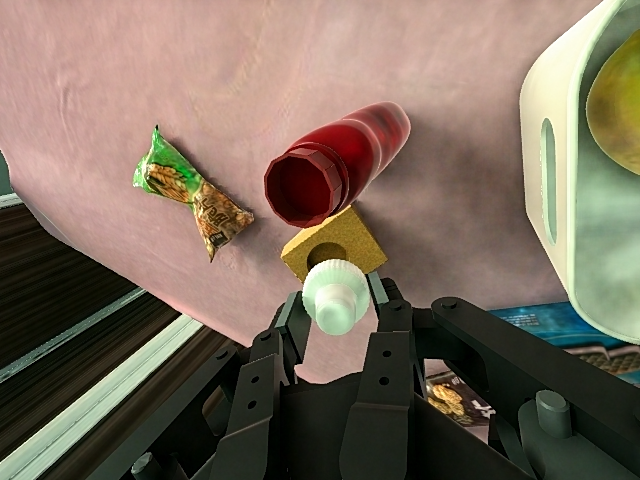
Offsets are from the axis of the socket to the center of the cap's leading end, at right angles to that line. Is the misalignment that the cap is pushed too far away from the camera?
No
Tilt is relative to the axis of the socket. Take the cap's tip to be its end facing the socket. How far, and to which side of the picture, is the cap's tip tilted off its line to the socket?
6° to the right
